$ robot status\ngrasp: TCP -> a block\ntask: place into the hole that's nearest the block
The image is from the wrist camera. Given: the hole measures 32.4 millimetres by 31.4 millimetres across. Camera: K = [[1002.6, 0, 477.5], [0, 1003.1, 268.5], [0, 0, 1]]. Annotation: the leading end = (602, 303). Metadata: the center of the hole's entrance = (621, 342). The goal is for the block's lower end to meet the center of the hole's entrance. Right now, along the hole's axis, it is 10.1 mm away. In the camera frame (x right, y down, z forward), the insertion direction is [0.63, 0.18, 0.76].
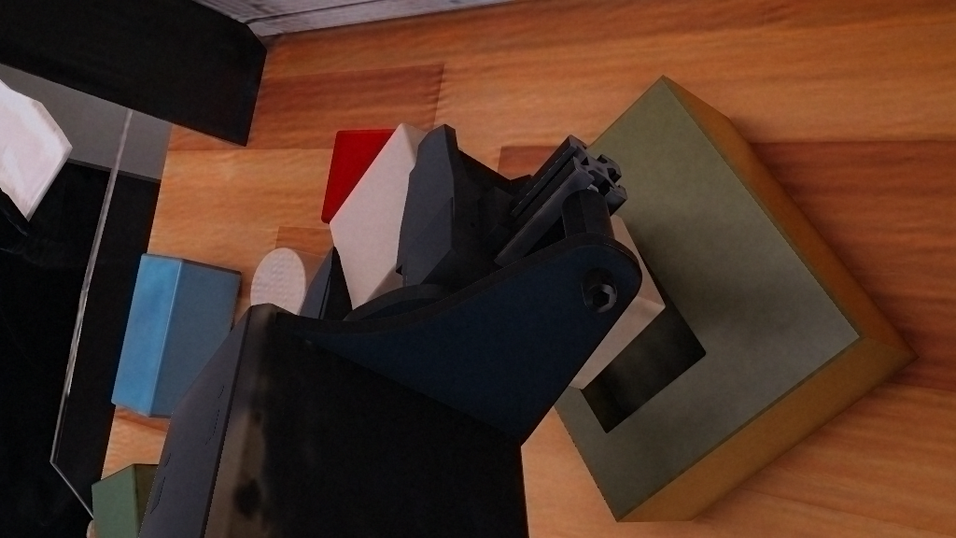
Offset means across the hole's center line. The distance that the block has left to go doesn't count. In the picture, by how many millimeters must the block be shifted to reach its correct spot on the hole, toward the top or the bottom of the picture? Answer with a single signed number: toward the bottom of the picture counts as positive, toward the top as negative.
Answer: +7.6 mm
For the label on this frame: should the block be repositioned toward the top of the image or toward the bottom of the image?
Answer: Bottom
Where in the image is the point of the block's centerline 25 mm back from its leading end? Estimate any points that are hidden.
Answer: (519, 275)
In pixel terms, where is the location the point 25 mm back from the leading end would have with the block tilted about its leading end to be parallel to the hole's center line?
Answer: (539, 285)
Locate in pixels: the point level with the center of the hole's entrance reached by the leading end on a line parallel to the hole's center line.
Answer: (624, 310)
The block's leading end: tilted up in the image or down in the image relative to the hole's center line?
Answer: down
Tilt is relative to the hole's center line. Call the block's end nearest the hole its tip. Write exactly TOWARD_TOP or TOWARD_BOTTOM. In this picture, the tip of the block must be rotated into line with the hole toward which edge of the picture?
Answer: TOWARD_TOP
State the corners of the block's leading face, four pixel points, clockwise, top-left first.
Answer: (622, 217), (668, 307), (582, 392), (545, 300)
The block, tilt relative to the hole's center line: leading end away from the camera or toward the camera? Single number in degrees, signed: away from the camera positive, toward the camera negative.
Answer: -16
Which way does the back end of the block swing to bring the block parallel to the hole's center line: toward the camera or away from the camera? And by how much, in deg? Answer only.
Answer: 16° toward
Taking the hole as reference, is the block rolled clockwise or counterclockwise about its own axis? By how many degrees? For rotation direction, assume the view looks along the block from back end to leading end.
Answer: 0°
